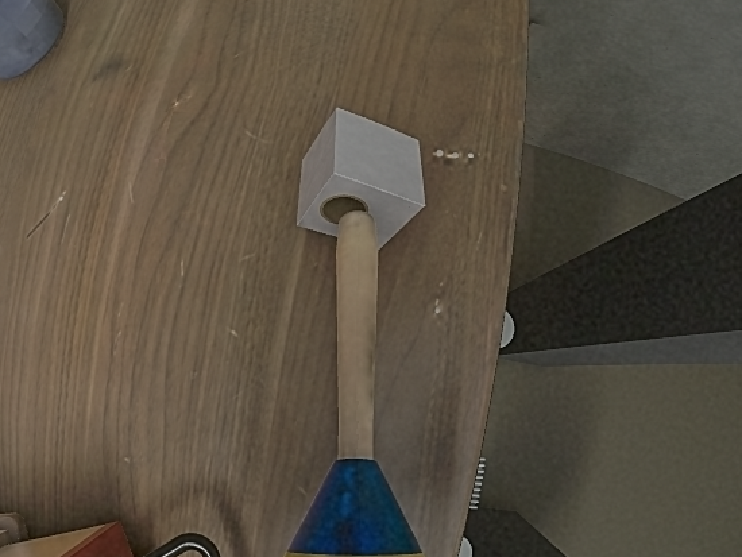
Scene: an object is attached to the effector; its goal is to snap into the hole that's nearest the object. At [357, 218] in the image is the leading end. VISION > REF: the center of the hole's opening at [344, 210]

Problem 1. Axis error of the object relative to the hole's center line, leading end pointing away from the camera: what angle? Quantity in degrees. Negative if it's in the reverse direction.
-1
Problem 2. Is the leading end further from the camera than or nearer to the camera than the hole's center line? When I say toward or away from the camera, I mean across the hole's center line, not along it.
Further
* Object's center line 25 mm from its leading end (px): [357, 268]
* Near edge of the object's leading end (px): [357, 208]
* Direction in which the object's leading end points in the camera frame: [0.01, -0.96, 0.28]
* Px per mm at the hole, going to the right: 2.5
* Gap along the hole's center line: 1.5 mm
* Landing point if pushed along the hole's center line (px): [357, 215]
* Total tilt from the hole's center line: 1 degree
